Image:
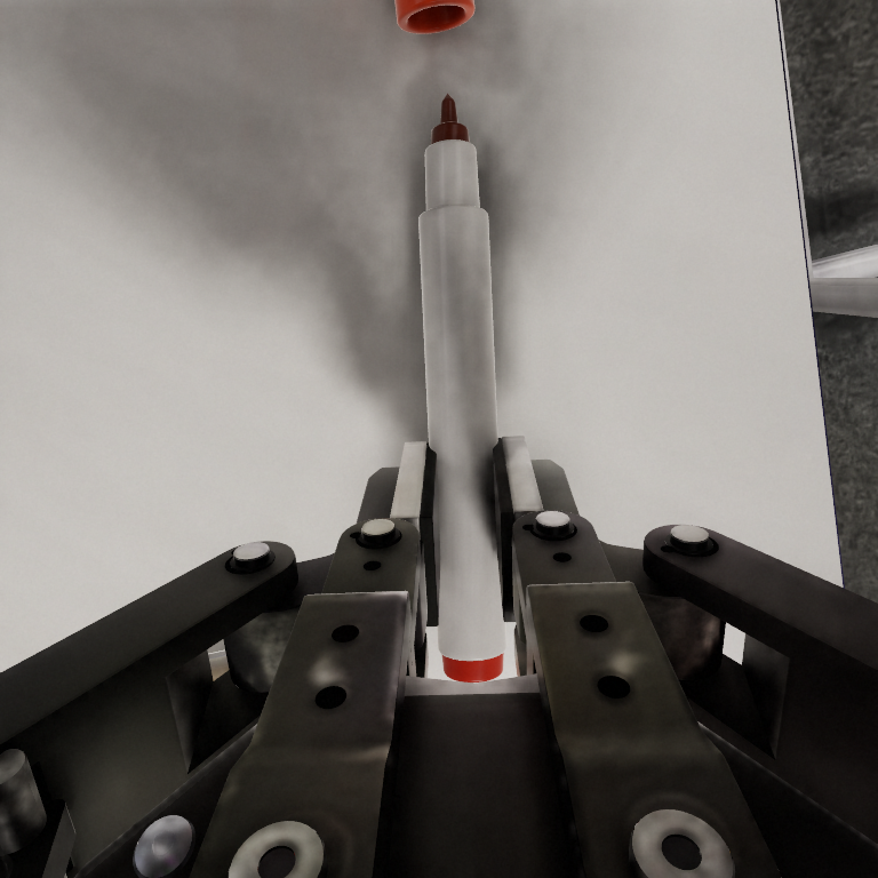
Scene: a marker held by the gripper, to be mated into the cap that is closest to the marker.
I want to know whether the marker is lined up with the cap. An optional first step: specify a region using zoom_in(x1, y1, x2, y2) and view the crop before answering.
zoom_in(260, 0, 590, 330)
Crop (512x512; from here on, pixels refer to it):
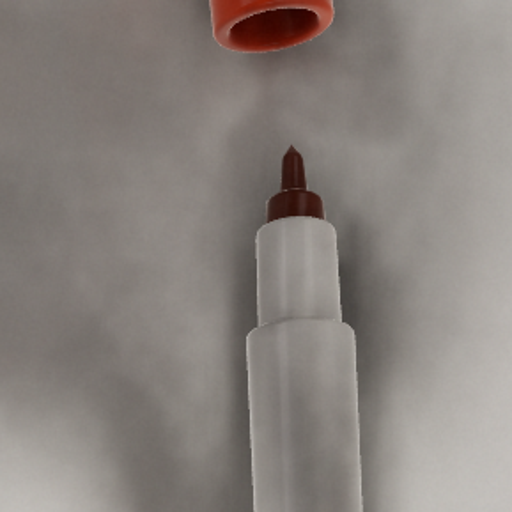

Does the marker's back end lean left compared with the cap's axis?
Yes

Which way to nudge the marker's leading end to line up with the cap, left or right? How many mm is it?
Left, 0.4 mm

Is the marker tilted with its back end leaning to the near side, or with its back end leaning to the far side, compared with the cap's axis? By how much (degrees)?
Near side, 12.8°

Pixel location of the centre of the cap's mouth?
[274, 29]

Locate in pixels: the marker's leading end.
[291, 143]

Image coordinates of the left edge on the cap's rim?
[230, 37]

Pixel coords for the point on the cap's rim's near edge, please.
[271, 11]

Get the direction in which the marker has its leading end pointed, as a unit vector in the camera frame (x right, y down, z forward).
[-0.05, -1.00, -0.03]

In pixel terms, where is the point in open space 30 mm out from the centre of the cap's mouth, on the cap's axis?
[305, 265]

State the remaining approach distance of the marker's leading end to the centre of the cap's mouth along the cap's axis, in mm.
14.3 mm

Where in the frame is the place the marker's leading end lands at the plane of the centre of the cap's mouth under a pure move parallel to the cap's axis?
[276, 27]
